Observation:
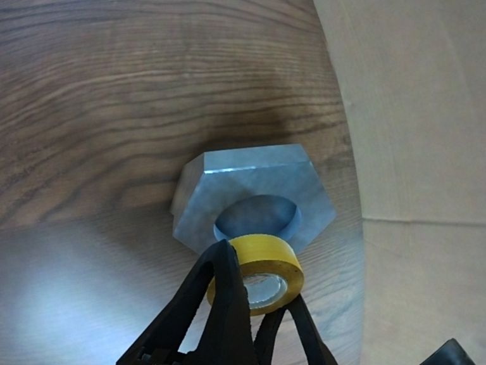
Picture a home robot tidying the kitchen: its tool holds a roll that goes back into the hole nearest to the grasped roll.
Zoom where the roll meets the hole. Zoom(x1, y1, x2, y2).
zoom(140, 135, 370, 365)
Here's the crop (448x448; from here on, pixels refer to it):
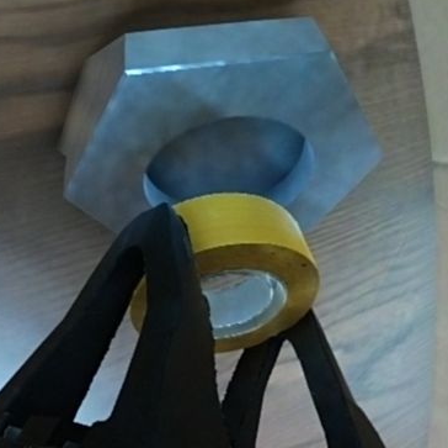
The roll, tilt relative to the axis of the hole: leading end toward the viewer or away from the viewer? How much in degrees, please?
Away, 9.4°
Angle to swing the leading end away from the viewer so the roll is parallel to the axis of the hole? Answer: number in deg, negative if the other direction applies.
-9.4
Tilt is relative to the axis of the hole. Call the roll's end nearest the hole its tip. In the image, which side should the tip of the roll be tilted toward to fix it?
Right
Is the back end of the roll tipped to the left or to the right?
right
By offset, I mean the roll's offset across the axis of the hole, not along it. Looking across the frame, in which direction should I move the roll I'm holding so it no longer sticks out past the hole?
To the right.
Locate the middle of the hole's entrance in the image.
[230, 180]
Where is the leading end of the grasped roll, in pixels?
[215, 258]
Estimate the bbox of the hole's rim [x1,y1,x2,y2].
[143, 116, 313, 229]
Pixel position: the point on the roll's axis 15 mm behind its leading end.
[224, 296]
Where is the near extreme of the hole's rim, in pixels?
[220, 118]
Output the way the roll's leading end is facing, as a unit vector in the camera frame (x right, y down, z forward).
[-0.16, -0.49, 0.86]
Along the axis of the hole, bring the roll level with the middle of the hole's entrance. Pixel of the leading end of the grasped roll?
[202, 184]
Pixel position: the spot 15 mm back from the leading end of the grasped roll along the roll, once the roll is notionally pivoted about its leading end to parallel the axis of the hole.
[222, 301]
